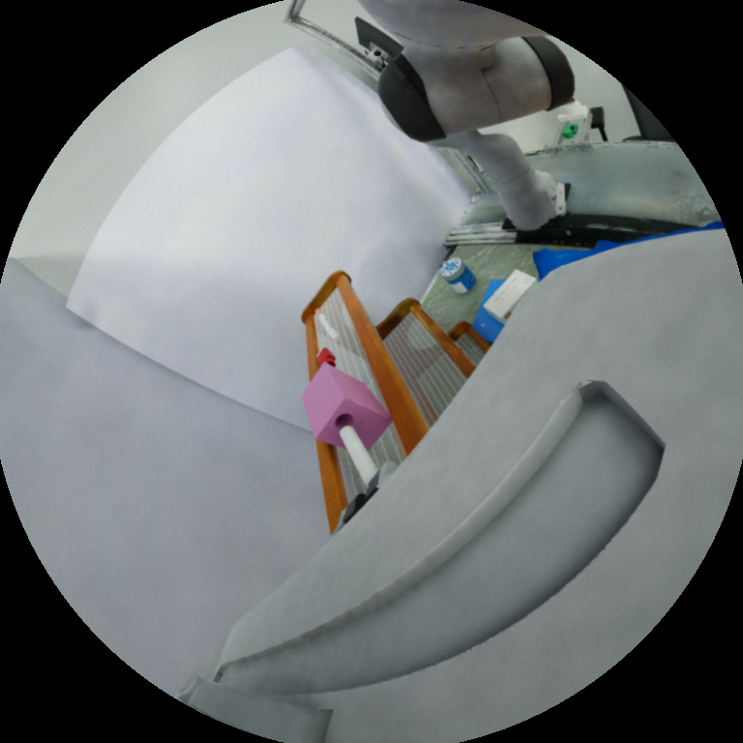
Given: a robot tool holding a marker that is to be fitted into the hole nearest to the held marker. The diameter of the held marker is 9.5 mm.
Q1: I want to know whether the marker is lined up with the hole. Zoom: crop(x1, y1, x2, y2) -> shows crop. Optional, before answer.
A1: crop(300, 380, 400, 480)
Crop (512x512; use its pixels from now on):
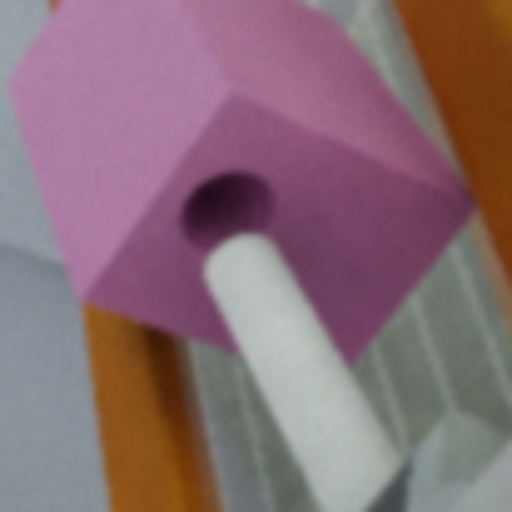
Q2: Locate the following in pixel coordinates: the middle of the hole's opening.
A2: [228, 212]
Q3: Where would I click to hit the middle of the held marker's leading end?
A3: [241, 265]
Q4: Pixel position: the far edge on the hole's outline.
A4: [245, 245]
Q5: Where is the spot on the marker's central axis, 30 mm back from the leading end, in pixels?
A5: [332, 431]
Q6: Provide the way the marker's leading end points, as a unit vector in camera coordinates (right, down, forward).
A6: [-0.39, -0.42, 0.82]
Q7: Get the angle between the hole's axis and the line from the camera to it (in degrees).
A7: 41°
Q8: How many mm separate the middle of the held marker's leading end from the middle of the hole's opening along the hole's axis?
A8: 6.8 mm
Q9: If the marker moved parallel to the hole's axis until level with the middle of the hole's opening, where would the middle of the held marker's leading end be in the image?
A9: [225, 233]
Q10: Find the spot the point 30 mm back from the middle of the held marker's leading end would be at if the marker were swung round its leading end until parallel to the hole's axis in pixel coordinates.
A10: [330, 432]
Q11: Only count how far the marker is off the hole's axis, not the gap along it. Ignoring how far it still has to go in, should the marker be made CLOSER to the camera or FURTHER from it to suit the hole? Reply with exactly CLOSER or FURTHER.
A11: CLOSER
